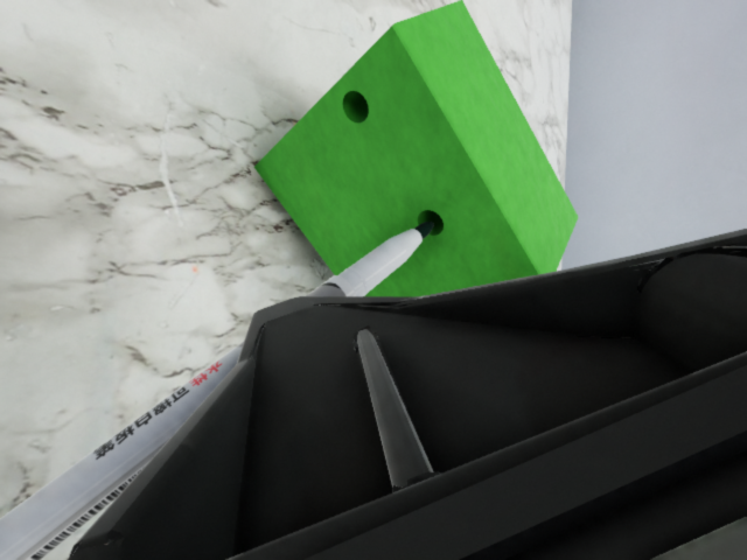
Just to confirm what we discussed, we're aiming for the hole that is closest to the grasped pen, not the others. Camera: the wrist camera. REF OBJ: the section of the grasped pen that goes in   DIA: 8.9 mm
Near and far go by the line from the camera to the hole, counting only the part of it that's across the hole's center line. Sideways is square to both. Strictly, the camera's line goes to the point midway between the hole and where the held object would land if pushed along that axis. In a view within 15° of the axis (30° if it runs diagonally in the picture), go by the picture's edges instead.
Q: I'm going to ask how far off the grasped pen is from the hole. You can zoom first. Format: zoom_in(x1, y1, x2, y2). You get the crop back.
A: zoom_in(370, 170, 490, 290)
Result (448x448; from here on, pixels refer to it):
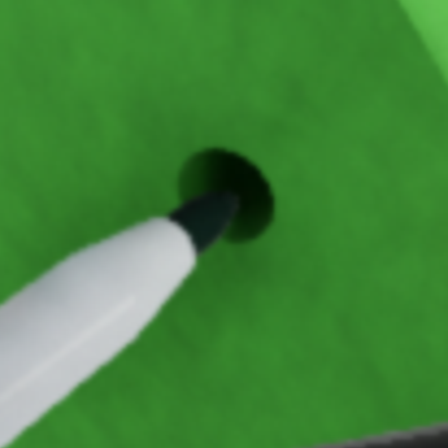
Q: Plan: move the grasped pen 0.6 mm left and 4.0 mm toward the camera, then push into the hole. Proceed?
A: No. That move goes the wrong way. Tilt the grasped pen's back end 9 degrees right and 9 degrees toward the camera, pivoting on its leading end. Shift the grasped pen 0.6 mm left and 4.0 mm away from the camera. Then push it straight in.
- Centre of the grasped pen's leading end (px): (232, 197)
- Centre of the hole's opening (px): (225, 196)
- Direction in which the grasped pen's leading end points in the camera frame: [0.68, -0.54, 0.50]
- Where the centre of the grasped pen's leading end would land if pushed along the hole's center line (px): (252, 174)
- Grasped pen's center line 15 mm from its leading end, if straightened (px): (154, 285)
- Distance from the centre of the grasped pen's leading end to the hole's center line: 4.0 mm
